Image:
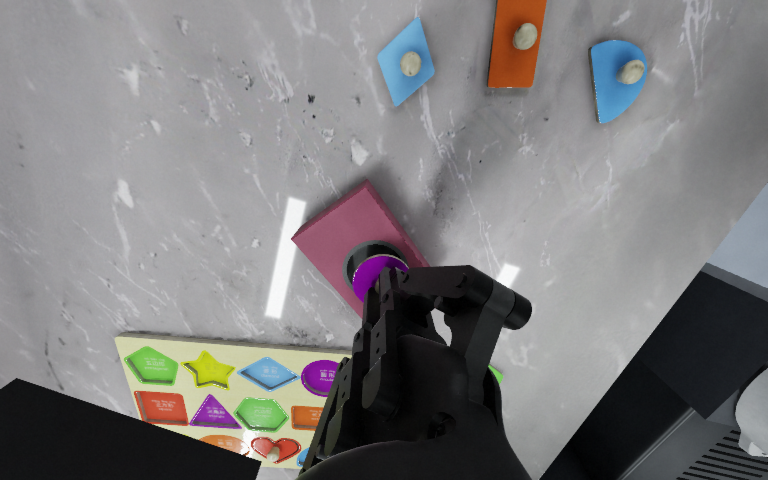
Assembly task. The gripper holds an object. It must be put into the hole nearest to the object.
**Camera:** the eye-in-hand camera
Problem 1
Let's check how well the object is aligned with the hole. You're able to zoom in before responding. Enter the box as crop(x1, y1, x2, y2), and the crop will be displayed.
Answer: crop(300, 180, 430, 310)
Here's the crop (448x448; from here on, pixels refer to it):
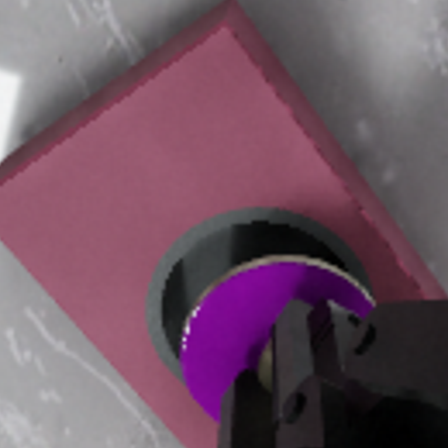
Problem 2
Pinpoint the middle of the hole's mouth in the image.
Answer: (260, 313)
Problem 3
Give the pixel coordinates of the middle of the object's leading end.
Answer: (283, 346)
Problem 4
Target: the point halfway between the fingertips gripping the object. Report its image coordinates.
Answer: (303, 385)
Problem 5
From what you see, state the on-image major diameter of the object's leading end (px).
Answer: 204 px
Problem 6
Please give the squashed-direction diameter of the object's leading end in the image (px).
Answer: 175 px
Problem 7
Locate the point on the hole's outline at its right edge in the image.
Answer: (360, 316)
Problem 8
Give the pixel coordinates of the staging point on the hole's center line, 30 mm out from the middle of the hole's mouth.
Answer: (256, 390)
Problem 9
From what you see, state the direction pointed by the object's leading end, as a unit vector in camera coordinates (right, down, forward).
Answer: [-0.07, -0.39, 0.92]
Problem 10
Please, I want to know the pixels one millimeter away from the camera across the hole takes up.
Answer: 4.1
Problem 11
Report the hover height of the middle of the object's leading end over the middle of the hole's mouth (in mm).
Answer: 10.4 mm
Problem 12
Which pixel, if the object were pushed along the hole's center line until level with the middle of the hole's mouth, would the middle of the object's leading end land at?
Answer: (283, 322)
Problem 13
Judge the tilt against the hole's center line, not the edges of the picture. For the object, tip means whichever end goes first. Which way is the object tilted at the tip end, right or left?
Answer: Left
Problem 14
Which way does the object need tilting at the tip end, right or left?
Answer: Right
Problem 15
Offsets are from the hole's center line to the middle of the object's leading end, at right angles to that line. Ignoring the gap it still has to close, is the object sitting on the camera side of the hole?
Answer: No
